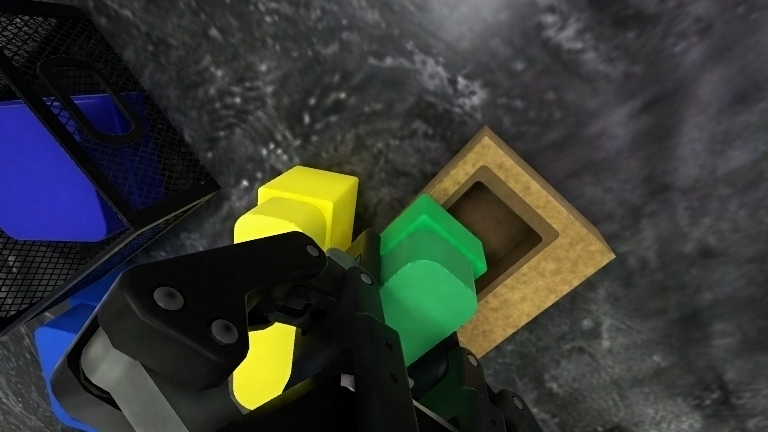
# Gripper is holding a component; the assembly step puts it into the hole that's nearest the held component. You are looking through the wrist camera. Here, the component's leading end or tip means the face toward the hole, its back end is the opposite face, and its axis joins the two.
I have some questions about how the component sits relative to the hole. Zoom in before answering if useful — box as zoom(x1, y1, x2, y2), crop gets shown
zoom(200, 0, 630, 430)
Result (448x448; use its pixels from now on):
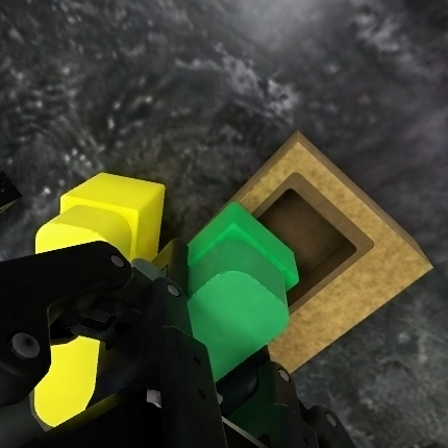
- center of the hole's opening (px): (261, 275)
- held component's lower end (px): (207, 279)
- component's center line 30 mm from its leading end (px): (200, 328)
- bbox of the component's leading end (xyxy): [127, 199, 295, 345]
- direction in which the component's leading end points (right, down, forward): [0.10, -0.44, 0.89]
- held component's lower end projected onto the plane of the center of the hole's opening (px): (208, 275)
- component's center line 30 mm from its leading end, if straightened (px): (190, 320)
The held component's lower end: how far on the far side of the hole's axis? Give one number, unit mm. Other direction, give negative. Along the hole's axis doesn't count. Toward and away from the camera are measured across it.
6.2
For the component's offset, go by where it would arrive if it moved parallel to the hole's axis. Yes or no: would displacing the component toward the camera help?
Yes
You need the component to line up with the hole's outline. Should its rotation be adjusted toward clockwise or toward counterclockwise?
It should be adjusted toward counterclockwise.
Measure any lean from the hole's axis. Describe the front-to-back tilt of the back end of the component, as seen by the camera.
Leaning away from the camera
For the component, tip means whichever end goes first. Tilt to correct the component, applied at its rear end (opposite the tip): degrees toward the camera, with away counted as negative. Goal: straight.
4°
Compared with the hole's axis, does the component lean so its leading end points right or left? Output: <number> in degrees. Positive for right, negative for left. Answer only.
-7
